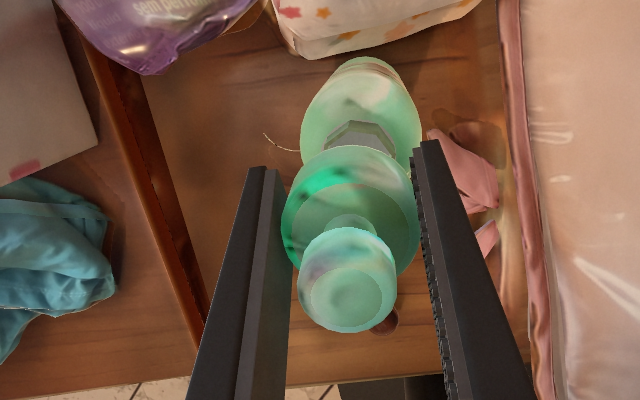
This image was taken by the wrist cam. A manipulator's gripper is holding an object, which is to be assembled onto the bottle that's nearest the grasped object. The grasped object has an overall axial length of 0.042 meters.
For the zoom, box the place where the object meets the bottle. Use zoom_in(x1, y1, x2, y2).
zoom_in(210, 40, 480, 310)
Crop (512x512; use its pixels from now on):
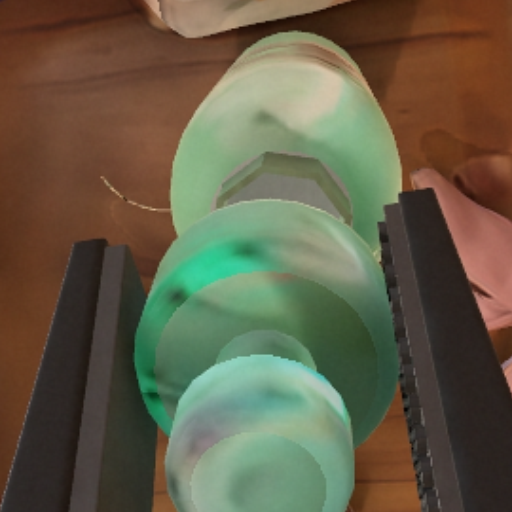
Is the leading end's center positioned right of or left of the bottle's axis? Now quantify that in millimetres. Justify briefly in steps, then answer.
Leading end at [269, 311], bottle at [279, 234]
Gap along the axis ≈ 53.3 mm
Pushed straight on, it lands at [281, 218]
Its miss has a component of 1.1 px right
Scale that way ≈ 5.18 px/mm
Offset = 1.1 / 5.18 = 0.2 mm
Final answer: Right, 0.2 mm
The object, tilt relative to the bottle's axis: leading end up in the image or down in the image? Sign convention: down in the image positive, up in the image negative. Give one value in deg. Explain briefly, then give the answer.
Leading end at [269, 311]
30 mm back along its center line: [262, 425]
If it were straight, that would be at [257, 403]
The difference has a component of 22.5 px down in the image
At about 8.13 px/mm, that's 22.5 / 8.13 = 2.8 mm
Its back end leans asin(2.8 / 30) = 5° that way, so its leading end points up in the image
Final answer: -5
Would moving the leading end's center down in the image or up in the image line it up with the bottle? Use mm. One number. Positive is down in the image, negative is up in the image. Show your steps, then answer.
Leading end at [269, 311], bottle at [279, 234]
Gap along the axis ≈ 53.3 mm
Pushed straight on, it lands at [281, 218]
Its miss has a component of 16.6 px up in the image
Scale that way ≈ 5.02 px/mm
Offset = 16.6 / 5.02 = 3.3 mm
Final answer: 3.3
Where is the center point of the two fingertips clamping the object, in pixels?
[261, 281]
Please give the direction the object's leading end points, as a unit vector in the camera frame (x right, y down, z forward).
[0.08, -0.42, 0.91]
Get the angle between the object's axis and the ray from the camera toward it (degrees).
25 deg
